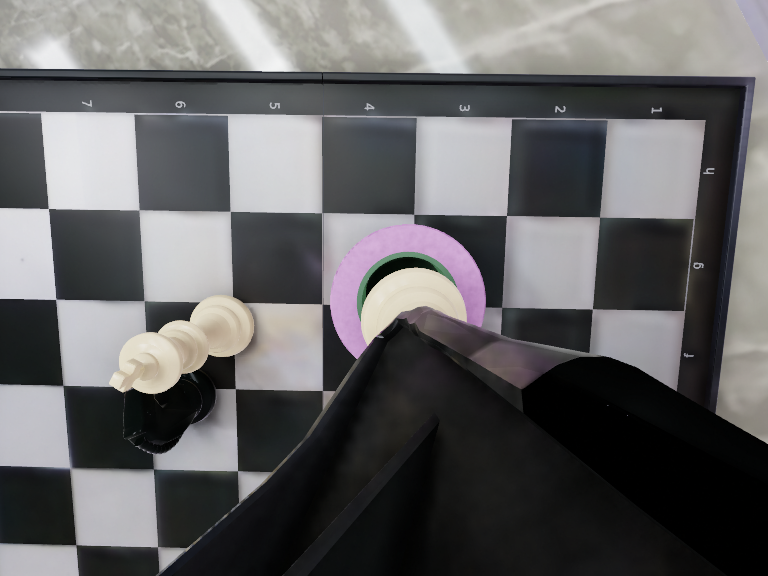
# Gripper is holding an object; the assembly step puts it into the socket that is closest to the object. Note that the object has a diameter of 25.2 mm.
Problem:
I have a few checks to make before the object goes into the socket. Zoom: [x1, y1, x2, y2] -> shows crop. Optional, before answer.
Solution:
[260, 200, 480, 420]
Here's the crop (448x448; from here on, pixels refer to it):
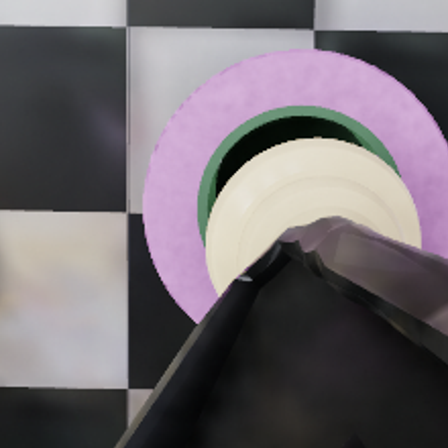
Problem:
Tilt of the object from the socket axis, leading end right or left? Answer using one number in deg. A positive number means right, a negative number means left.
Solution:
-6
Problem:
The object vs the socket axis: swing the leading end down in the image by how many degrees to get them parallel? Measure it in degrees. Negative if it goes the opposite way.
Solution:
6
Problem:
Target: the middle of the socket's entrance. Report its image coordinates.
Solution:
(301, 209)
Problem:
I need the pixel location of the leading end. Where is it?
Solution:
(310, 239)
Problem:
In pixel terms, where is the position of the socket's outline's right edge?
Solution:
(395, 210)
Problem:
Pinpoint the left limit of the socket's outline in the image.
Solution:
(207, 209)
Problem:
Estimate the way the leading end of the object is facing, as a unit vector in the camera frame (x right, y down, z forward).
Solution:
[-0.08, -0.21, 0.97]
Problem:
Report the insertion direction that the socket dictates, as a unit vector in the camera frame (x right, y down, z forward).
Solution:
[0.01, -0.12, 0.99]
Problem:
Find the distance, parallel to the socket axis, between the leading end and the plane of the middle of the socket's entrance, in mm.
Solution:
Unclear from nearly end-on: roughly 17 to 30 mm. A side view would settle it.
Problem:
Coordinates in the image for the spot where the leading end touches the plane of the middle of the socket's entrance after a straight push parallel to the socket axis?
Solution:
(302, 211)
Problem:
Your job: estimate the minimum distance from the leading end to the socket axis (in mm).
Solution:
0 mm
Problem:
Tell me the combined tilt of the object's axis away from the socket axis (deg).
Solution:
8°
